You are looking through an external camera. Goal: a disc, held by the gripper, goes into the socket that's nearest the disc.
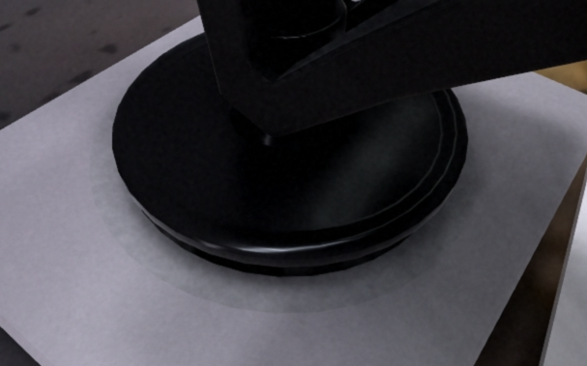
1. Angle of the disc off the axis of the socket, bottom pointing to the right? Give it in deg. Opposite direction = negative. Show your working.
Bottom at [291, 123]
20 mm back along its center line: [291, 40]
If it were straight, that would be at [295, 41]
The difference has a component of 3.9 px to the left
At about 5.32 px/mm, that's 3.9 / 5.32 = 0.7 mm
Its rear end leans asin(0.7 / 20) = 2° that way, so its bottom points to the right
Final answer: 2
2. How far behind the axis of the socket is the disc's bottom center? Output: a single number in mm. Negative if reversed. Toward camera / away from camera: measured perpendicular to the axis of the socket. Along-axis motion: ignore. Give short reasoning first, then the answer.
Bottom at [291, 123], socket at [287, 139]
Gap along the axis ≈ 9.0 mm
Pushed straight in, it lands at [290, 151]
Its miss has a component of 11.6 px toward the viewer
Scale that way ≈ 2.93 px/mm
Offset = 11.6 / 2.93 = 4.0 mm
Final answer: -4.0
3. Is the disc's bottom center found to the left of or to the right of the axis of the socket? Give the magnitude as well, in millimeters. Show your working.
Bottom at [291, 123], socket at [287, 139]
Gap along the axis ≈ 9.0 mm
Pushed straight in, it lands at [290, 151]
Its miss has a component of 3.1 px to the right
Scale that way ≈ 4.13 px/mm
Offset = 3.1 / 4.13 = 0.8 mm
Final answer: right, 0.8 mm
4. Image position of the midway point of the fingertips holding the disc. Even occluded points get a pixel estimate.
[280, 83]
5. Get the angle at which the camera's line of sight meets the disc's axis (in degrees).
49°
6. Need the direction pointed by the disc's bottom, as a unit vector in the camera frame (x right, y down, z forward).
[-0.02, 0.58, 0.81]
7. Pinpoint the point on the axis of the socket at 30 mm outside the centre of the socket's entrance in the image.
[291, 24]
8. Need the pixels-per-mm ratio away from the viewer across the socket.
2.9
